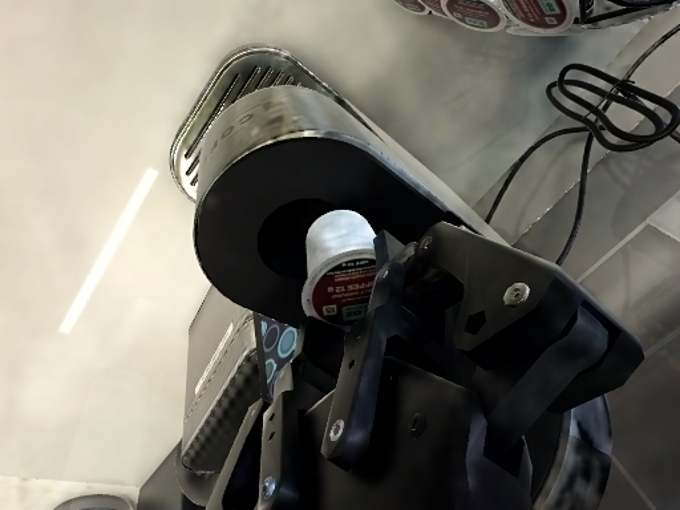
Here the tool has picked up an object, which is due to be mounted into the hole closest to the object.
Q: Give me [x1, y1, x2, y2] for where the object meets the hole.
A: [210, 90, 450, 330]
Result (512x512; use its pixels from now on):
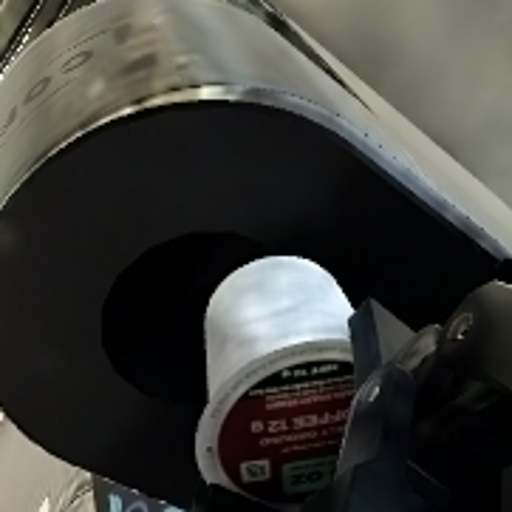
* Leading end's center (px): (273, 314)
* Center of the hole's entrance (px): (204, 323)
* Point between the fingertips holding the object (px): (314, 412)
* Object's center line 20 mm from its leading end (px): (289, 363)
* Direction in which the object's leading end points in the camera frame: [-0.19, -0.61, 0.77]
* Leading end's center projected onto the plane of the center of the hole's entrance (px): (260, 284)
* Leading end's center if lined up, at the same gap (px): (214, 353)
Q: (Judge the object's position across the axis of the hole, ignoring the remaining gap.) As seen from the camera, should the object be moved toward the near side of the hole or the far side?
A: far
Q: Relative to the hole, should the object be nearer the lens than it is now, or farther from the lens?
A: Farther
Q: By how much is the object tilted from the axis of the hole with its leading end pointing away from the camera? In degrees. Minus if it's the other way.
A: -1.1
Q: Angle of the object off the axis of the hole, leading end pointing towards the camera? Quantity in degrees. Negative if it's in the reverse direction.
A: 1.1
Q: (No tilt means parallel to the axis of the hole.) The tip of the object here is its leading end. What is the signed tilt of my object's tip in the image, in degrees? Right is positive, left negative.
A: 3.5°
